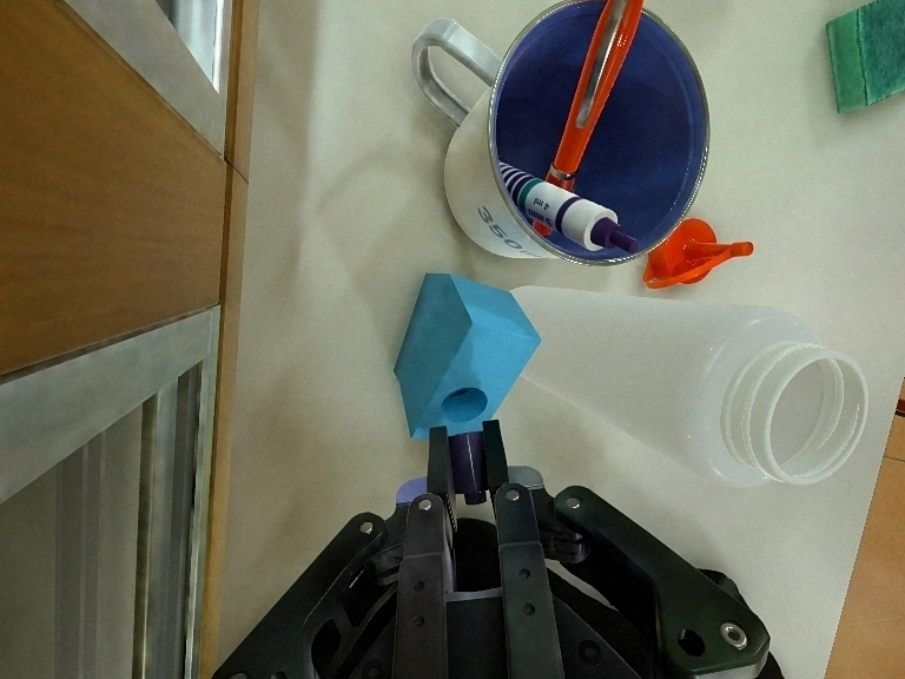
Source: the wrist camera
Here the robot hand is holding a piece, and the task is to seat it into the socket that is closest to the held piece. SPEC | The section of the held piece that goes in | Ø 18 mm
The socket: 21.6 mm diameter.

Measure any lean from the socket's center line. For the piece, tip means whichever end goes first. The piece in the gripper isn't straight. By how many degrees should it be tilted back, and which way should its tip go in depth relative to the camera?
40°, tip away from the camera

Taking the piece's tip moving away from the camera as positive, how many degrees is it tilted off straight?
-40°

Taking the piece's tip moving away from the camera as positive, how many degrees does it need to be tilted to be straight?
40°

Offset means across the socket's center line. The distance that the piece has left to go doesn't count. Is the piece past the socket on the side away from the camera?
Yes

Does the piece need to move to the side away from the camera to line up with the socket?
No

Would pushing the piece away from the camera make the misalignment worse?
Yes

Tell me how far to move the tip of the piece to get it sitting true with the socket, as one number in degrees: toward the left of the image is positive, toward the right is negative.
10°

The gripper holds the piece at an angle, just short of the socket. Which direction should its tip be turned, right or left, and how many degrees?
Left, 10 degrees

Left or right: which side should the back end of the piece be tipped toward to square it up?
Right

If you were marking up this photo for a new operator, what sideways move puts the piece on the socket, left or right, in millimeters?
Right, 3.3 mm

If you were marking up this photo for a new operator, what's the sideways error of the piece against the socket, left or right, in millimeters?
Left, 3.3 mm

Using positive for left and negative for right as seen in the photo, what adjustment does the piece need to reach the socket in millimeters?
-3.3 mm
